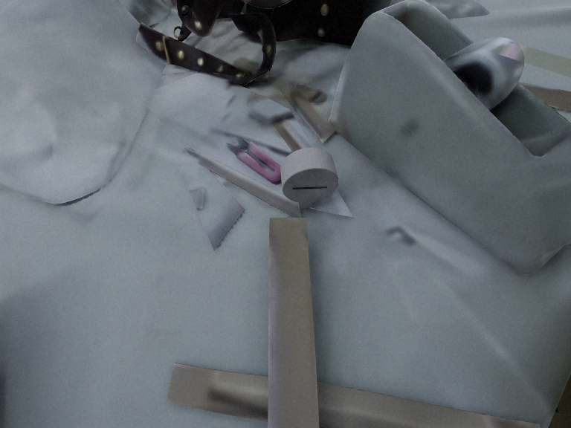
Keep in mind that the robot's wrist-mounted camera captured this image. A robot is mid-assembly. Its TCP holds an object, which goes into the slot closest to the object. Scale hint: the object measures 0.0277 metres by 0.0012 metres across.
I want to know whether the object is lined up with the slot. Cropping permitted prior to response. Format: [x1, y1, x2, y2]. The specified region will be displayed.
[180, 120, 420, 360]
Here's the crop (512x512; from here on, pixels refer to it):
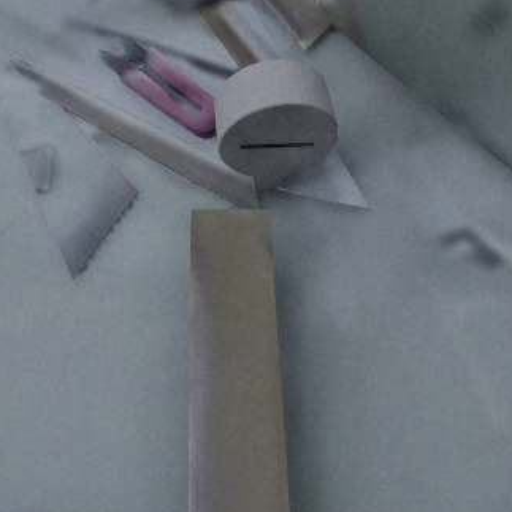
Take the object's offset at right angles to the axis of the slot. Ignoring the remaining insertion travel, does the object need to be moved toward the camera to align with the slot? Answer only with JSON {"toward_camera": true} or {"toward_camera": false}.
{"toward_camera": false}
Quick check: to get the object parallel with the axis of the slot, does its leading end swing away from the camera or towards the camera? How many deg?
away, 3.7°
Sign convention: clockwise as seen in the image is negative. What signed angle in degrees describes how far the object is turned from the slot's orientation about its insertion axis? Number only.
5.5
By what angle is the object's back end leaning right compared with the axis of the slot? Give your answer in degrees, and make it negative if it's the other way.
-3.9
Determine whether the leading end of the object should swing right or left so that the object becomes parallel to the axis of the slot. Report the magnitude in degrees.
left, 3.9°
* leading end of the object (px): (231, 208)
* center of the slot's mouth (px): (278, 145)
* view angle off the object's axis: 66.4°
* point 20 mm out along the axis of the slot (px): (286, 190)
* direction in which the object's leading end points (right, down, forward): [-0.02, -0.91, 0.42]
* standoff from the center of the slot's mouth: 26.5 mm
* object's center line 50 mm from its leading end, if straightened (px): (246, 362)
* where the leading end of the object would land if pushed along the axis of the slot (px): (224, 146)
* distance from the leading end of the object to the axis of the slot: 20.5 mm
